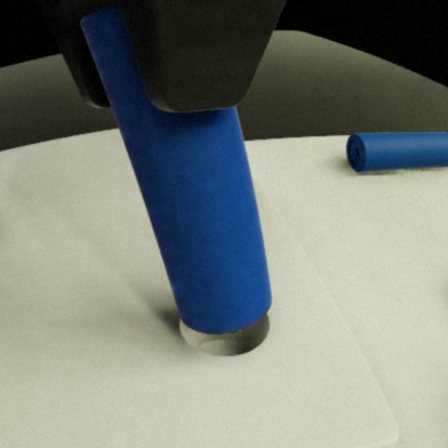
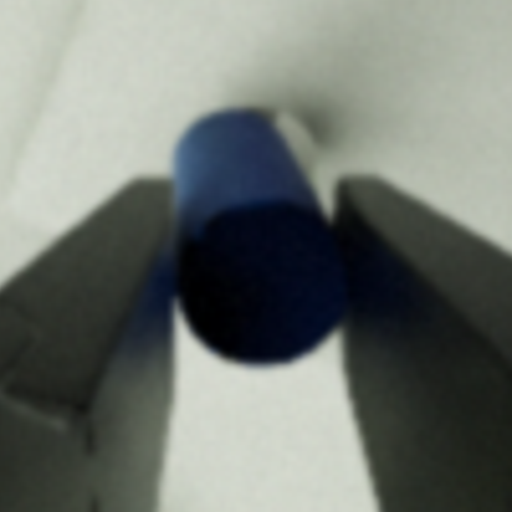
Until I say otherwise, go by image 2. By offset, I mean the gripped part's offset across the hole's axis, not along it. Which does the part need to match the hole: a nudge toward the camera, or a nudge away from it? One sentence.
It needs a nudge away from the camera.
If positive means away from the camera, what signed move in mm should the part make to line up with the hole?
+1.2 mm
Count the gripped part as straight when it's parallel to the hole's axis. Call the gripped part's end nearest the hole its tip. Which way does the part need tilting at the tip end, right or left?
Right
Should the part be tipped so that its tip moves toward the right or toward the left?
Its tip should move toward the right.
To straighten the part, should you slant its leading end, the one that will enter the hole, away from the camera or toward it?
toward
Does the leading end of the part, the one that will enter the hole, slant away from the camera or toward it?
away
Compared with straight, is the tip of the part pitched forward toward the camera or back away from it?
The tip is pitched back away from the camera.
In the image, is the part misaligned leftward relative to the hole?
Yes
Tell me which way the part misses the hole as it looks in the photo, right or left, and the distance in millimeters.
Left, 3.4 millimeters
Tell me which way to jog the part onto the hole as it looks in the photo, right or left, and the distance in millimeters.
Right, 3.4 millimeters
